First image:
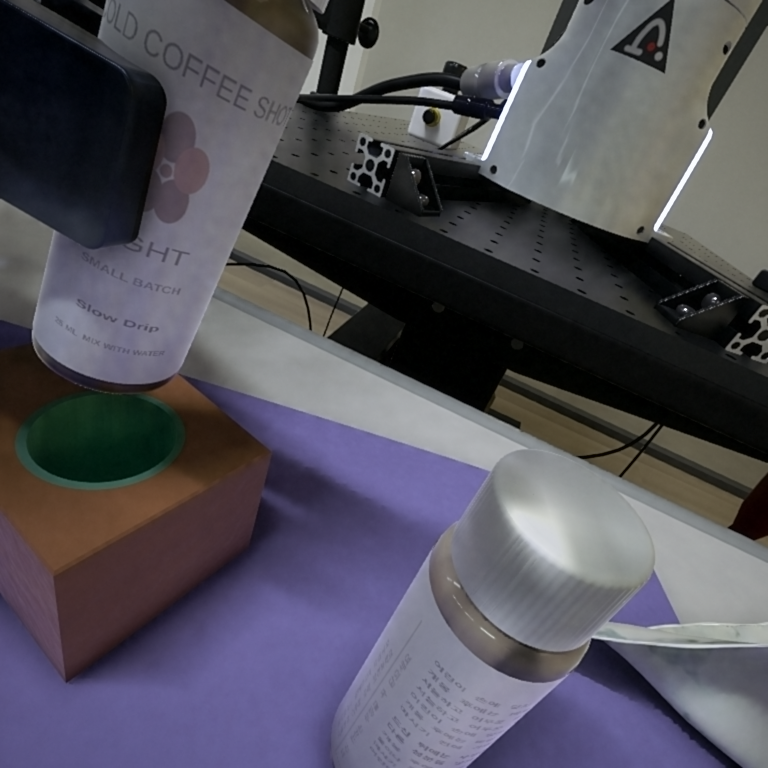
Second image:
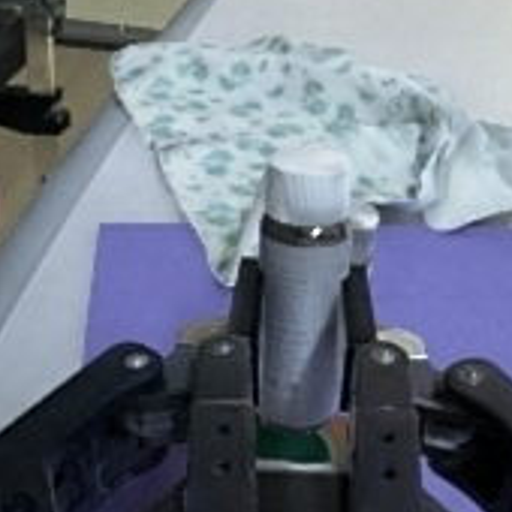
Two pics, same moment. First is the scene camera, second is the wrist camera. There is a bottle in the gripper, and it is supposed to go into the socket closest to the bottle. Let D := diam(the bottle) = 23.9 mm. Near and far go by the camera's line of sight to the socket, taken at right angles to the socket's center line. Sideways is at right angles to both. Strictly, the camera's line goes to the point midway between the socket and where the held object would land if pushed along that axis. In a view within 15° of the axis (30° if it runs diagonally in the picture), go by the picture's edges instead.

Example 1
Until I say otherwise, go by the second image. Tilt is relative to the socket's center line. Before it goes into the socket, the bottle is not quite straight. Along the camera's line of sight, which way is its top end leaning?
Away from the camera
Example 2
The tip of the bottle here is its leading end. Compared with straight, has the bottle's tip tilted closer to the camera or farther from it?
Closer to the camera.
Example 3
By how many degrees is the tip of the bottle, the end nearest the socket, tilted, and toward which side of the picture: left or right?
6° to the right
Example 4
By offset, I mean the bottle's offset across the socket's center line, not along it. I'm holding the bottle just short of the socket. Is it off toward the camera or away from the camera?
It's off away from the camera.
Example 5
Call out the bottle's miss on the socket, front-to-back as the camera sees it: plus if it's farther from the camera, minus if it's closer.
+0.6 mm
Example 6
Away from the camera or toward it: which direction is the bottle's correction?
Toward the camera.
